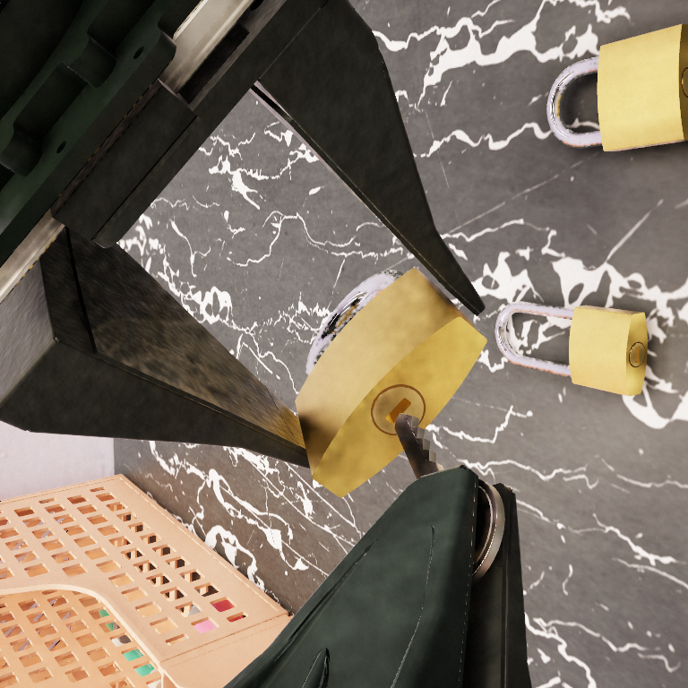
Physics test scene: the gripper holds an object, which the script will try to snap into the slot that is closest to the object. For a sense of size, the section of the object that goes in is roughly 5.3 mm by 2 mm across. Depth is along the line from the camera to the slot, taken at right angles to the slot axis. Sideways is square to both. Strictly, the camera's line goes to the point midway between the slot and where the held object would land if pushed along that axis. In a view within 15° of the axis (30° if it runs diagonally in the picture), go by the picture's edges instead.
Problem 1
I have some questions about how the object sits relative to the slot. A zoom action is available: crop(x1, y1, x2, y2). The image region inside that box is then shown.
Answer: crop(270, 320, 460, 510)
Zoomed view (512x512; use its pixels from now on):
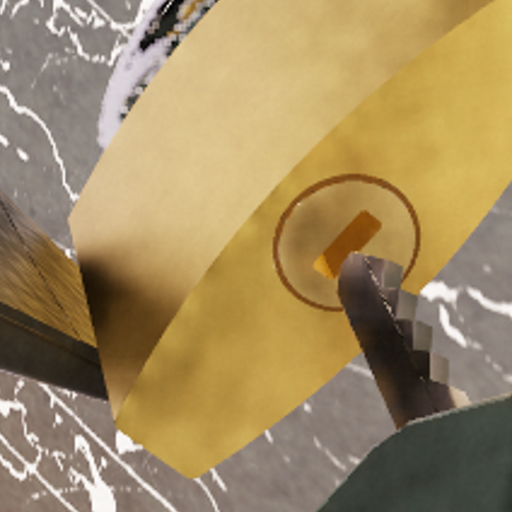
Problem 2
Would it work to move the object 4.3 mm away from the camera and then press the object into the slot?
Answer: Not yet. Tilt the object's rear end 11° towards the camera, pivoting on its leading end. Roll it 11° clockwise, as seen from its rear end. Then make that move, and slide it straight in.
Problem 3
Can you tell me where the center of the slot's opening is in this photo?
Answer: (347, 245)
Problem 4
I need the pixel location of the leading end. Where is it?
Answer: (353, 263)
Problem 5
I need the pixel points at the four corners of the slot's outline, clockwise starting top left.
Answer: (362, 207), (384, 224), (332, 282), (310, 266)
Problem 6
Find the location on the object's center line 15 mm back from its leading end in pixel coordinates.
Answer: (415, 393)
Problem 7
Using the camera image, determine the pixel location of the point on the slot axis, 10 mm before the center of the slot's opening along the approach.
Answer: (377, 302)
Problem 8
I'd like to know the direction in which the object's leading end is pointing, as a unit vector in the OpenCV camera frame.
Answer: [-0.22, -0.51, 0.84]
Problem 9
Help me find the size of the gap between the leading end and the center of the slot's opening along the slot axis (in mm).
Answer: 10.8 mm
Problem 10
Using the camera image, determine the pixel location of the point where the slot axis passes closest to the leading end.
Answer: (380, 307)
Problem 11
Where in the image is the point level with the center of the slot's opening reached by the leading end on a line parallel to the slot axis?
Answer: (321, 203)
